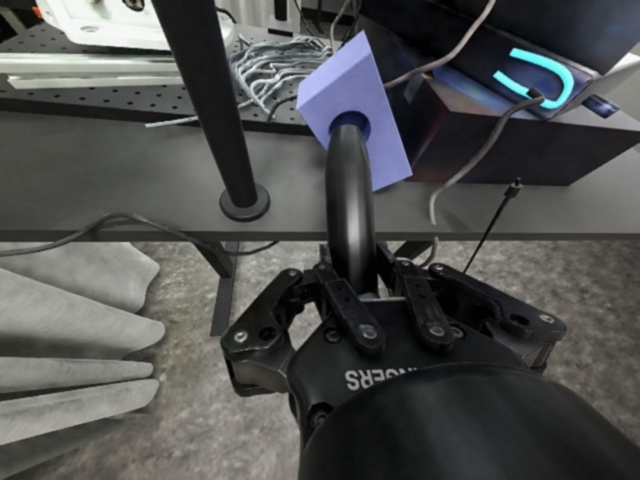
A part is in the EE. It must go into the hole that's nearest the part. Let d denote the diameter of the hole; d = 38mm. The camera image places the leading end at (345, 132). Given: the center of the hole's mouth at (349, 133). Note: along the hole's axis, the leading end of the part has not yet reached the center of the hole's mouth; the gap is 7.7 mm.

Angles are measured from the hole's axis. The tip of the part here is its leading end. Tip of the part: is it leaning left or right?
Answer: Right.

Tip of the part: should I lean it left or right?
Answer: Left.
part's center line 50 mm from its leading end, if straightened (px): (350, 172)

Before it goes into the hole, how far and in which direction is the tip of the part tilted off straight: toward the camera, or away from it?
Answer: 28° toward the camera

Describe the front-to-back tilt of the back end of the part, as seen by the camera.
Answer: Leaning away from the camera

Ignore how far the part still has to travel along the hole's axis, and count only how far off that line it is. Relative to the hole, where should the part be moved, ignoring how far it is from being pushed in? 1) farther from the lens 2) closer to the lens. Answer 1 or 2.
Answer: 1

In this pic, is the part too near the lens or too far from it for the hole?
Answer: Too near

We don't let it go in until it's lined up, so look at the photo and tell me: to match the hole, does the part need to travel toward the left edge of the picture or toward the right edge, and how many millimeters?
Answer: Toward the right edge, 3 mm
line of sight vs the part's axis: 59 degrees
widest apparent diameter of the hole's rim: 45 px
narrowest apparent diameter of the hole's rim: 39 px
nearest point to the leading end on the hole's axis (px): (349, 138)
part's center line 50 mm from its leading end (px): (348, 190)
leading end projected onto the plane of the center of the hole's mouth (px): (344, 127)
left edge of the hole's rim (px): (328, 138)
